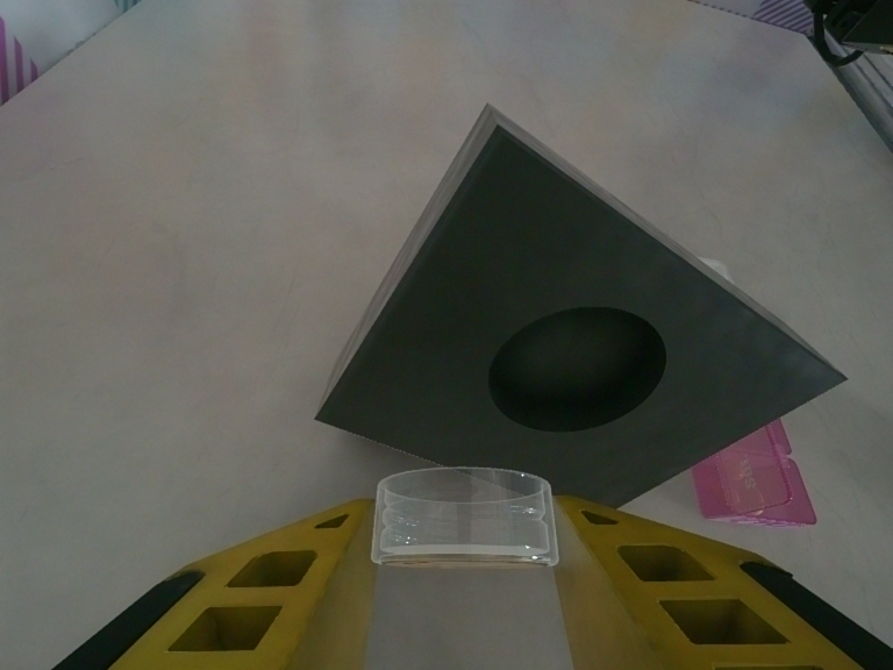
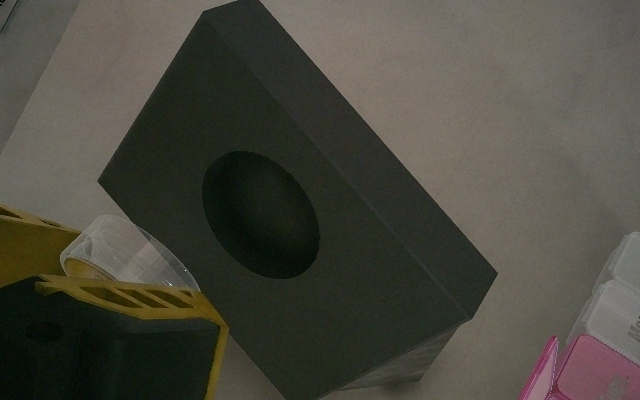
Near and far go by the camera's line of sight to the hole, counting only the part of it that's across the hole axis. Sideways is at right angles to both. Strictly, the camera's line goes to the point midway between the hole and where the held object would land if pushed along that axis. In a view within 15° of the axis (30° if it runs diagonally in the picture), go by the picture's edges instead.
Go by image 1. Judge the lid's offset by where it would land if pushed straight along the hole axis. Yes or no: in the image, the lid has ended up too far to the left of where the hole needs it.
Yes
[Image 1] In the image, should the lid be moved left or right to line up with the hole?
Right
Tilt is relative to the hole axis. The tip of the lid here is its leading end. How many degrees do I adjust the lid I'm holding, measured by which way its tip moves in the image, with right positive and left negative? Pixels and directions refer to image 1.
-4°
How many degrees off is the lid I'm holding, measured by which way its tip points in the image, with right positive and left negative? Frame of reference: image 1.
4°
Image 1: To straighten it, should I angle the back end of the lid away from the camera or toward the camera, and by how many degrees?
Toward the camera, 18 degrees
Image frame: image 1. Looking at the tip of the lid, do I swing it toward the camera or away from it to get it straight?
Away
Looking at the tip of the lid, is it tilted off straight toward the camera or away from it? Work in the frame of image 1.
Toward
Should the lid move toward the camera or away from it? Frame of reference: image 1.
toward
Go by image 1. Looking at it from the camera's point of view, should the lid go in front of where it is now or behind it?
front
